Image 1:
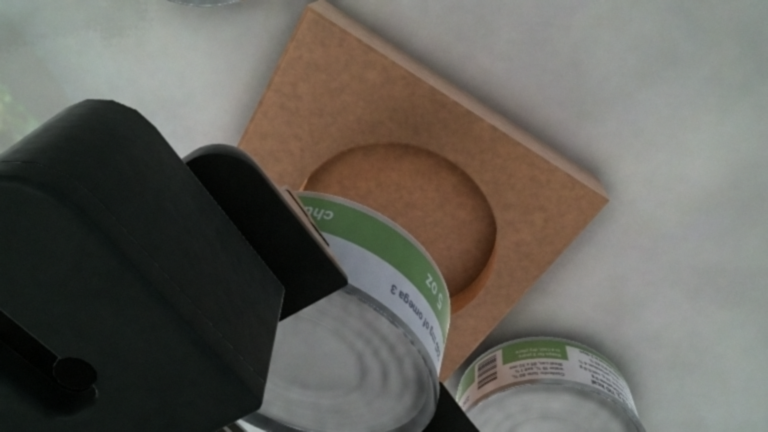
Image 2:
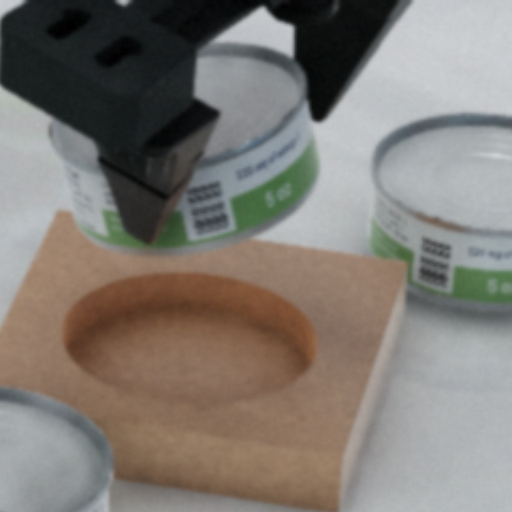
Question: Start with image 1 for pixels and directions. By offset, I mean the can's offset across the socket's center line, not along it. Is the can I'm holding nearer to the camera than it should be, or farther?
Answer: It's nearer than it should be.
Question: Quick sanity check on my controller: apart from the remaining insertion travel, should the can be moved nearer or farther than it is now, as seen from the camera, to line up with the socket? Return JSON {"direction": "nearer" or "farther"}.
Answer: {"direction": "farther"}
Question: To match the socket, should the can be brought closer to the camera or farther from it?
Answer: Farther
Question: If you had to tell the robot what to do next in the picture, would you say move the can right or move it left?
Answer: I'd say move it right.
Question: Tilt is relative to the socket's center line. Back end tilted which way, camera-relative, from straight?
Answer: Away from the camera.
